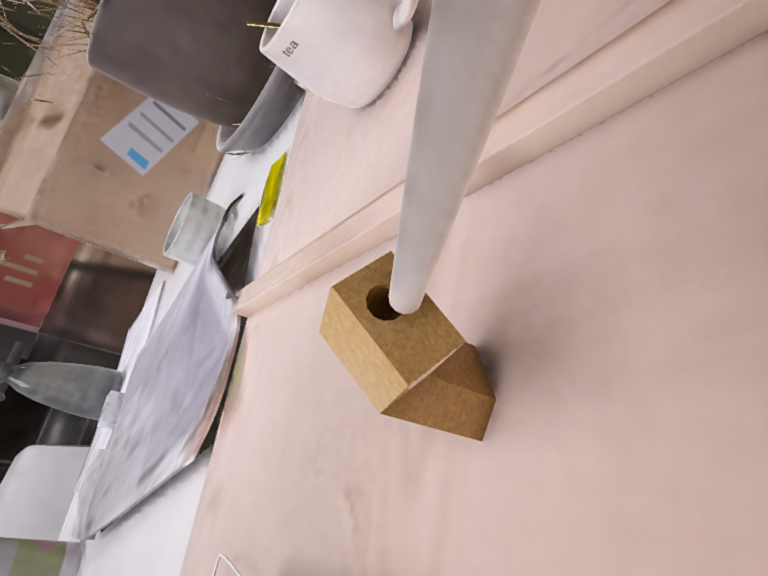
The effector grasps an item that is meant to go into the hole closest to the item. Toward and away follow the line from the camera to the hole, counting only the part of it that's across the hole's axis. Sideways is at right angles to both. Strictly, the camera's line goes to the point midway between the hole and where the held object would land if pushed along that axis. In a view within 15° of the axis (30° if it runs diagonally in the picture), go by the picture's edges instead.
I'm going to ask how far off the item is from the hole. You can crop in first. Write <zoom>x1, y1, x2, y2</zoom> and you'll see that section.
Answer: <zoom>330, 210, 470, 350</zoom>
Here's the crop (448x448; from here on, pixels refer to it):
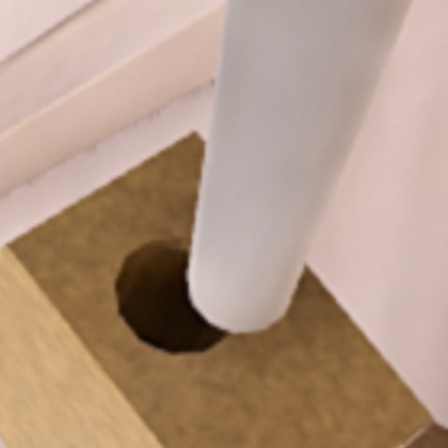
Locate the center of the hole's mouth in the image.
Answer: [178, 295]
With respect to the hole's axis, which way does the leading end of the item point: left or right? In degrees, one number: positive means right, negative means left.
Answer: 7
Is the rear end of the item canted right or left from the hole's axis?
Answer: Left
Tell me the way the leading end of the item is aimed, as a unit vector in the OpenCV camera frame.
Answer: [-0.07, 0.45, 0.89]
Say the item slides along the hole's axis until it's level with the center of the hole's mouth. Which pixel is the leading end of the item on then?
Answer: [229, 302]
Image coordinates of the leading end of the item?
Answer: [240, 284]
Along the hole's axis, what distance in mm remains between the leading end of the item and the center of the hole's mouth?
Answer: 3.3 mm
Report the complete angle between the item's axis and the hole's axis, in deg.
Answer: 8
